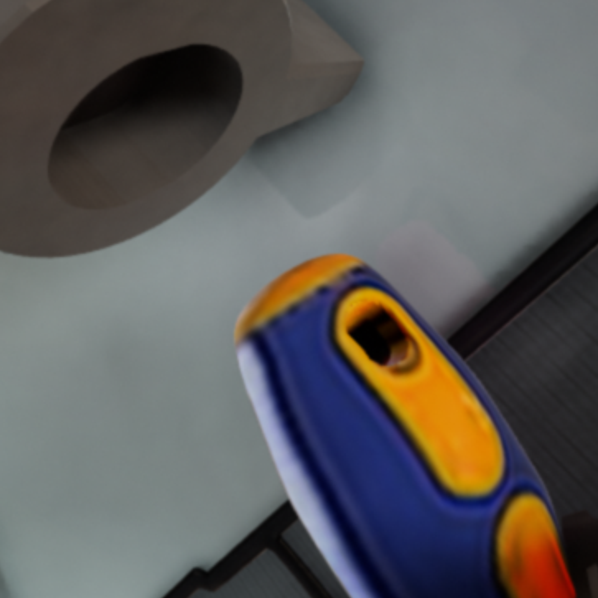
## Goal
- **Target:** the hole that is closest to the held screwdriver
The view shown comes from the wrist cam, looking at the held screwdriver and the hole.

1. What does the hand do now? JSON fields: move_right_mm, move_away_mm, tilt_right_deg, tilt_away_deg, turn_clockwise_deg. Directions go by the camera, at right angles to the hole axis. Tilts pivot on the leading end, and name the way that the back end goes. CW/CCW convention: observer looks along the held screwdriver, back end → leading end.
{"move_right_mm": 0.3, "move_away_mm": -9.6, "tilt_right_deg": 11, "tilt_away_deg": -3, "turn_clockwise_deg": 0}
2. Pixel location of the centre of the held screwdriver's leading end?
(284, 273)
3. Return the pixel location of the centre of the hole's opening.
(157, 133)
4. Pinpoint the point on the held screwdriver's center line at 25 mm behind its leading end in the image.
(370, 413)
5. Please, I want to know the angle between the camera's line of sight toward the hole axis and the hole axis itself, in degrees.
58
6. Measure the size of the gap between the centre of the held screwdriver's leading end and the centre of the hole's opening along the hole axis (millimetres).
26
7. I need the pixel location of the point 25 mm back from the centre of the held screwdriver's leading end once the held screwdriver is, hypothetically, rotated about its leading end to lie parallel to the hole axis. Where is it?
(396, 394)
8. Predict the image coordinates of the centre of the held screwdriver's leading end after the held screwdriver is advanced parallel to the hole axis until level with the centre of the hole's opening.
(179, 159)
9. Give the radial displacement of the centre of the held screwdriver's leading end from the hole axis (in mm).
10
